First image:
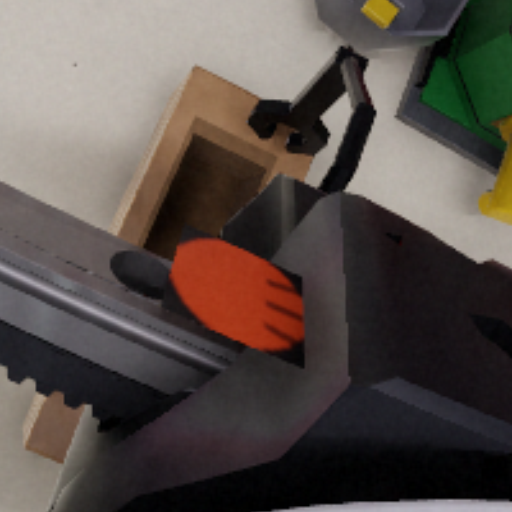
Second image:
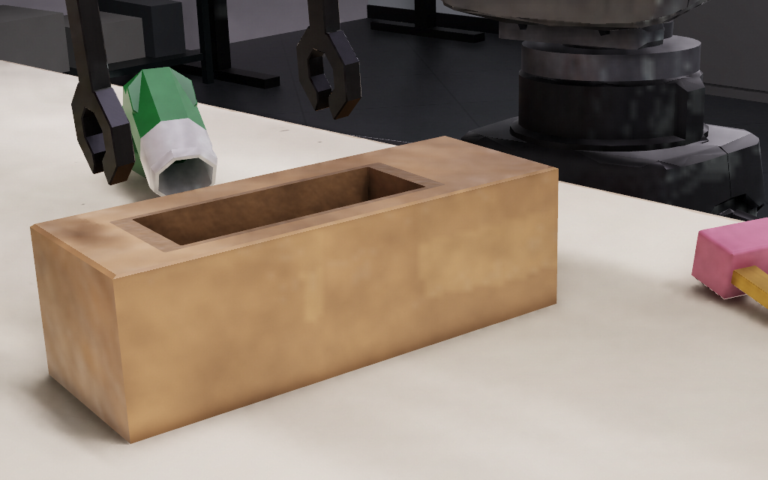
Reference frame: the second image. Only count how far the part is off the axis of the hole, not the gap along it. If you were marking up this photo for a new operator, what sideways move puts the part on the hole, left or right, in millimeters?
Right, 12.0 mm

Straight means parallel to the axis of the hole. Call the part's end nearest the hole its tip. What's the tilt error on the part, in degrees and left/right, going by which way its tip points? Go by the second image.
2.2° right

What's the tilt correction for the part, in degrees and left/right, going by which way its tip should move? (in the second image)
2.2° left

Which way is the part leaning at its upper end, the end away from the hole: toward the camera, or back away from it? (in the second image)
Toward the camera

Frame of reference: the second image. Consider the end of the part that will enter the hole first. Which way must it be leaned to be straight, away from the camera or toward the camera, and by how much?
Toward the camera, 6.6°

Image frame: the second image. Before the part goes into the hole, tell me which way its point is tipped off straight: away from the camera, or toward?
Away

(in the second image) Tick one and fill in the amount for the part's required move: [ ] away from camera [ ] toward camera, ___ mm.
Toward camera, 2.5 mm

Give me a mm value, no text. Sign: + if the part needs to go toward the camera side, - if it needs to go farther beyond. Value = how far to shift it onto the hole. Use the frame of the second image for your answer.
2.5
